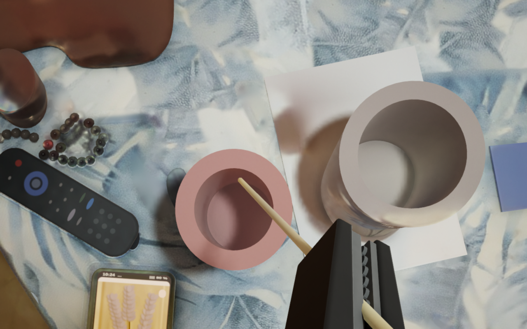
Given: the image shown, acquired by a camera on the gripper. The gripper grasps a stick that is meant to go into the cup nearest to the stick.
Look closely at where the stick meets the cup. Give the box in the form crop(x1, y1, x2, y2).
crop(120, 50, 380, 310)
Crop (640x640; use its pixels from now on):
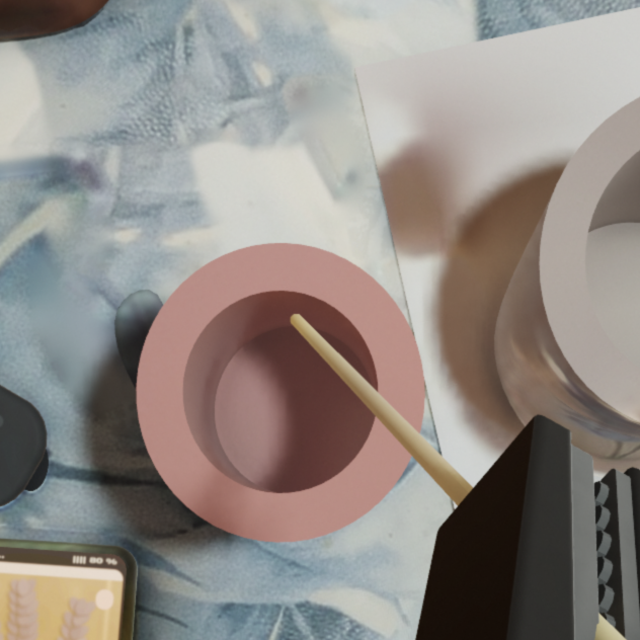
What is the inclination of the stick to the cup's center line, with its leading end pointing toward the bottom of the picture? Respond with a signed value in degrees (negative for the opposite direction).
-11
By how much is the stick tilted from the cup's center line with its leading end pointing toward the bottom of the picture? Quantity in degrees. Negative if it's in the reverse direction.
-11
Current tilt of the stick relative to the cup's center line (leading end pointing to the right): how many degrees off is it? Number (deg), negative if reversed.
-9
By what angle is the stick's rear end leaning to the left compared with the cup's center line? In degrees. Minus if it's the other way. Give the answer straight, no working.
-9
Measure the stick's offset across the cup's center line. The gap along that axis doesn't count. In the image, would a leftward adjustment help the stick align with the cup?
Yes
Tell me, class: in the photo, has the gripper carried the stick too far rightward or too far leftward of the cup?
It has carried it too far rightward.
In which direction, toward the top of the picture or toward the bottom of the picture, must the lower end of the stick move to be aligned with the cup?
down
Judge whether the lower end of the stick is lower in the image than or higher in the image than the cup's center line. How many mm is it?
higher, 17.6 mm
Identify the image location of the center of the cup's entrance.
(281, 391)
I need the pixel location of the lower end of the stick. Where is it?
(296, 319)
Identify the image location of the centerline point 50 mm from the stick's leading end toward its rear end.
(322, 347)
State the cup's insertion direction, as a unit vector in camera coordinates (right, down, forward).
[0.00, 0.10, 0.99]
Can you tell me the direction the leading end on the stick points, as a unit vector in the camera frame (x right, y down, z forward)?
[-0.15, -0.10, 0.98]
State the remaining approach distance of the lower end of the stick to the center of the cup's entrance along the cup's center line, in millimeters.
Unclear when looking along the axis: probably 6 to 48 mm. A side view would settle it.
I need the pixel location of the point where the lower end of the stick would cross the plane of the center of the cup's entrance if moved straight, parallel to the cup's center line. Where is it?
(299, 326)
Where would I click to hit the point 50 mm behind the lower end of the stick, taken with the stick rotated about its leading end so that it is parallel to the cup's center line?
(287, 303)
